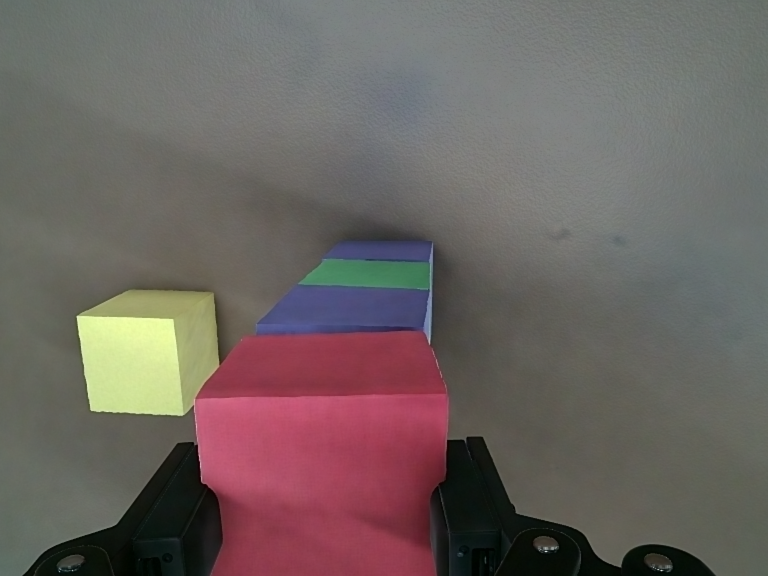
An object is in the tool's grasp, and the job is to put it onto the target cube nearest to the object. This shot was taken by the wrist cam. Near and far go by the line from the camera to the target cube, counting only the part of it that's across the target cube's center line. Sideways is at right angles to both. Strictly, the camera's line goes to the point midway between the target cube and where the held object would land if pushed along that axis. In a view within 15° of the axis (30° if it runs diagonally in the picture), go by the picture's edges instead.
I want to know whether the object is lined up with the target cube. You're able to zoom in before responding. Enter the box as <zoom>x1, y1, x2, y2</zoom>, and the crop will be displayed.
<zoom>130, 166, 540, 576</zoom>
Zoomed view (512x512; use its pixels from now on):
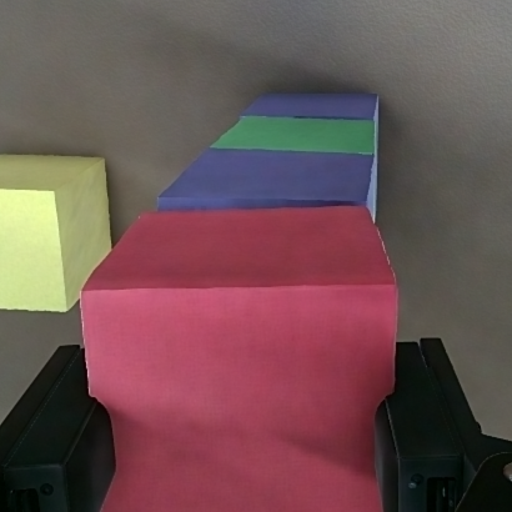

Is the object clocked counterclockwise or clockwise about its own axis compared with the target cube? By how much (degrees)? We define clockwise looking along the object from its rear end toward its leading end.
1.1 degrees counterclockwise

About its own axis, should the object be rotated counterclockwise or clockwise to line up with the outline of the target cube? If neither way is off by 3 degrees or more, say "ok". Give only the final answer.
ok

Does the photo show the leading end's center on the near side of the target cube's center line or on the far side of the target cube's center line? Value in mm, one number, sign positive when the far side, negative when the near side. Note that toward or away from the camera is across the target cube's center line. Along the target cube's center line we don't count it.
0.1

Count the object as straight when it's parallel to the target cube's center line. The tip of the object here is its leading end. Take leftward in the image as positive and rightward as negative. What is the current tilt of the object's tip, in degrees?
6.0°

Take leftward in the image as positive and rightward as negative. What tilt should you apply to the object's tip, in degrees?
-6.0°

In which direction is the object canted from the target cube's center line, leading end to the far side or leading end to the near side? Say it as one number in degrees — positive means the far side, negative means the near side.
6.5

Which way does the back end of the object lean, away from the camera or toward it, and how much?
Toward the camera, 6.5 degrees.
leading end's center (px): [257, 313]
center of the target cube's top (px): [262, 299]
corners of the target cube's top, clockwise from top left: [154, 194], [368, 200], [365, 400], [166, 389]
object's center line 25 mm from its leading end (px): [253, 355]
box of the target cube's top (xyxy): [154, 194, 368, 400]
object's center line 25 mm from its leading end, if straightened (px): [239, 362]
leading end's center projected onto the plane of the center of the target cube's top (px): [263, 300]
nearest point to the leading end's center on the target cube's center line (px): [257, 313]
